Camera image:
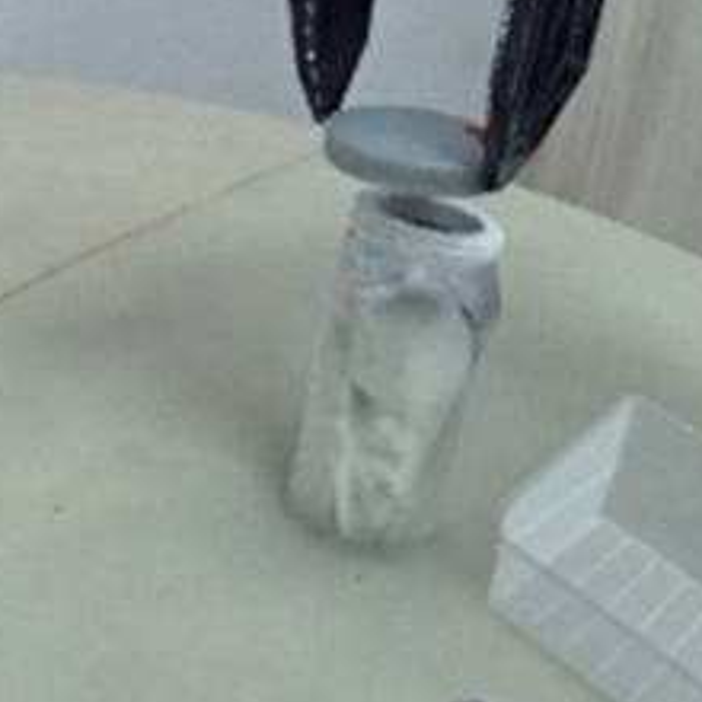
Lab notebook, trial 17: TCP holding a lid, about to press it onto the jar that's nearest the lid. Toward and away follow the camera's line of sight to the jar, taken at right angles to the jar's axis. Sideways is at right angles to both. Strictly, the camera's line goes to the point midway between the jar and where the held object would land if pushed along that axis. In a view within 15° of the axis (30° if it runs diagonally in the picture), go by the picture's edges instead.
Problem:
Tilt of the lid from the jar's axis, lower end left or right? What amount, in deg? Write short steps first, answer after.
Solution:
Lower end at (416, 161)
10 mm back along its center line: (419, 128)
If it were straight, that would be at (422, 128)
The difference has a component of 2.9 px left
At about 3.79 px/mm, that's 2.9 / 3.79 = 0.8 mm
Its rear end leans asin(0.8 / 10) = 5° that way, so its lower end points right
Answer: right, 5°
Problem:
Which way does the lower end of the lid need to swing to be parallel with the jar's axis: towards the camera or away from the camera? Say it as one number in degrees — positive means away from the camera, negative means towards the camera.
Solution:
-8
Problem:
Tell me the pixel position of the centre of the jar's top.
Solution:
(429, 211)
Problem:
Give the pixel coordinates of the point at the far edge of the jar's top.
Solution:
(431, 193)
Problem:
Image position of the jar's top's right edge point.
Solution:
(503, 231)
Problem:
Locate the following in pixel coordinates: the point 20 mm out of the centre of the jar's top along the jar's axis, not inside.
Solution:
(441, 147)
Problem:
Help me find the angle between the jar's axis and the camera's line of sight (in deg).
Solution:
74°
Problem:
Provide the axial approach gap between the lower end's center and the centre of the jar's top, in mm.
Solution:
16.2 mm
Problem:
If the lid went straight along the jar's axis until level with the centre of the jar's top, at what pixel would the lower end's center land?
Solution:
(406, 214)
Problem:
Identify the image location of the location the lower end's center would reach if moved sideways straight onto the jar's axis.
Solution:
(439, 160)
